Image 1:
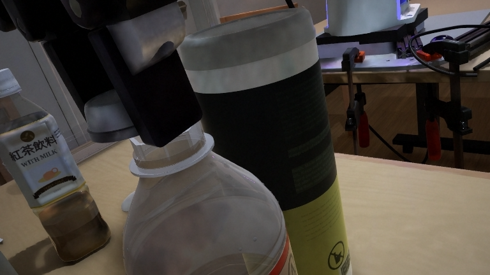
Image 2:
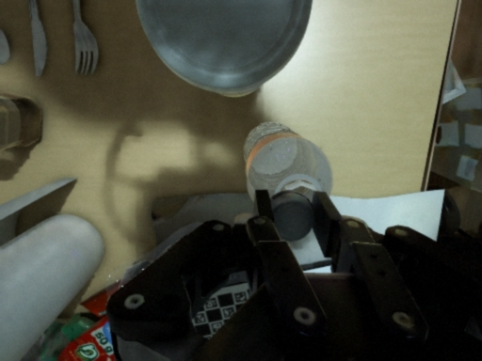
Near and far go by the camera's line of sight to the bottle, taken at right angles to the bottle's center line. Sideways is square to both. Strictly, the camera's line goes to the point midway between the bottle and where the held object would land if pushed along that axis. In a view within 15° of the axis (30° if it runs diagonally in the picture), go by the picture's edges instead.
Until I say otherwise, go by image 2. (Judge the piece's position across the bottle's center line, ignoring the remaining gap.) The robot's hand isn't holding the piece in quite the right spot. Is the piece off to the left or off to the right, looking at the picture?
It's off to the left.
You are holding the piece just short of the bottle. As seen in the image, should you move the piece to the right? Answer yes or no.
Yes
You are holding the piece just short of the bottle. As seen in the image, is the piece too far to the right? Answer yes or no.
No
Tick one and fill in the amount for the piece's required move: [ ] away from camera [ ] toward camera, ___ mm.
Toward camera, 1.1 mm
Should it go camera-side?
Yes.
